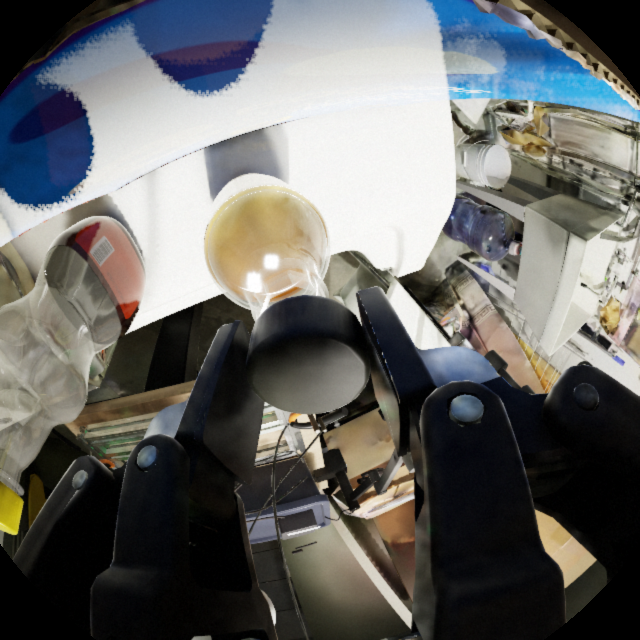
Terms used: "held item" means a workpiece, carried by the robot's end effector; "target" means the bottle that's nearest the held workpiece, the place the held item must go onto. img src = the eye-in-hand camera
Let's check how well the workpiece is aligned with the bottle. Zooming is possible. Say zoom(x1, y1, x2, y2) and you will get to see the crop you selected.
zoom(190, 220, 400, 430)
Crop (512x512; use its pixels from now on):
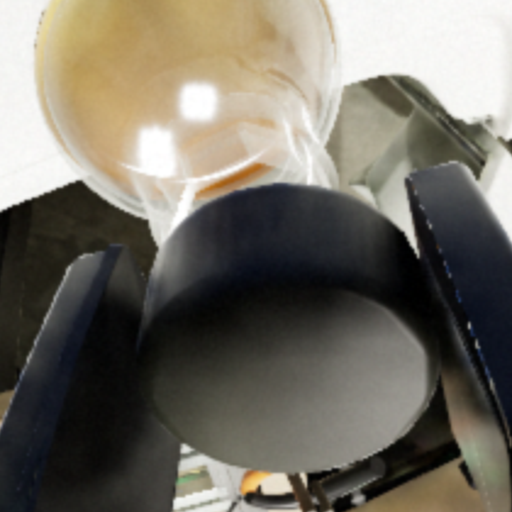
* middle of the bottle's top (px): [256, 236]

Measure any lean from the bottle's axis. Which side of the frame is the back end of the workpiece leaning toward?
Left
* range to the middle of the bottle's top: 8.6 cm
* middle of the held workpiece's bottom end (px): [286, 301]
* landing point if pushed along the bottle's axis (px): [251, 218]
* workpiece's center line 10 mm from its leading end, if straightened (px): [314, 364]

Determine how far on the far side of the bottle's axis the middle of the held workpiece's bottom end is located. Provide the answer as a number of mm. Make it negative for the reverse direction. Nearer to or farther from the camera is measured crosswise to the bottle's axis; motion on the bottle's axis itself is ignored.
-2.9

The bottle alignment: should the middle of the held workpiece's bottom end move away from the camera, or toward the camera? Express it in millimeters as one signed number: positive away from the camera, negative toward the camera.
2.9
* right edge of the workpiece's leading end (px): [422, 266]
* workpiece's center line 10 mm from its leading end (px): [288, 368]
